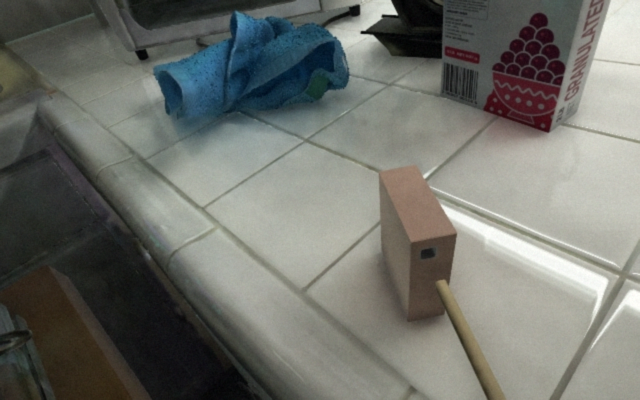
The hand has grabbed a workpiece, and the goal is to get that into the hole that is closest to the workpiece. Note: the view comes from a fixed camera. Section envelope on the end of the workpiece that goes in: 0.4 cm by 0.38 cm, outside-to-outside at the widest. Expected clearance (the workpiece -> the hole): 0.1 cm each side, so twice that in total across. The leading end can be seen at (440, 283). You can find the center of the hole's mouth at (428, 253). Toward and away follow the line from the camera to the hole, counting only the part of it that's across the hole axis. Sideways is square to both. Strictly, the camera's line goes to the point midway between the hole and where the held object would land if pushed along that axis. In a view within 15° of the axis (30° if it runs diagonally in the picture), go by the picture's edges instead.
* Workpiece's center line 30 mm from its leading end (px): (479, 364)
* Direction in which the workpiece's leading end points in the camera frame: [-0.15, -0.64, 0.76]
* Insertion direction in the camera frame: [-0.14, -0.63, 0.76]
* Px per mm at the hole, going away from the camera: 1.6
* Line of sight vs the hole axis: 53°
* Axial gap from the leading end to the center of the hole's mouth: 11.9 mm
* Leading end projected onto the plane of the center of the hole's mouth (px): (427, 258)
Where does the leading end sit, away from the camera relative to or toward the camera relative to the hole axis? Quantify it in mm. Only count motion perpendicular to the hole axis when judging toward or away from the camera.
Away, 2.8 mm
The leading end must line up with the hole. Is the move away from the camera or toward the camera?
Toward
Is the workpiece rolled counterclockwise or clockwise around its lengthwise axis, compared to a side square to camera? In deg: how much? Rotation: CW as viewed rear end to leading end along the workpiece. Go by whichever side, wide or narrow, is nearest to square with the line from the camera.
Can't tell exactly from this view: somewhere between 39° clockwise and 3° clockwise. A closer look or another angle would help.
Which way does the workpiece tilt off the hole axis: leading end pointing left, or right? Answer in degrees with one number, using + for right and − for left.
0
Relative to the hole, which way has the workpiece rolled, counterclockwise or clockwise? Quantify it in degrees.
Hard to tell from this view: probably between 12° clockwise and 24° counterclockwise. I'd look again from closer, or from another side.
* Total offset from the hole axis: 2.9 mm
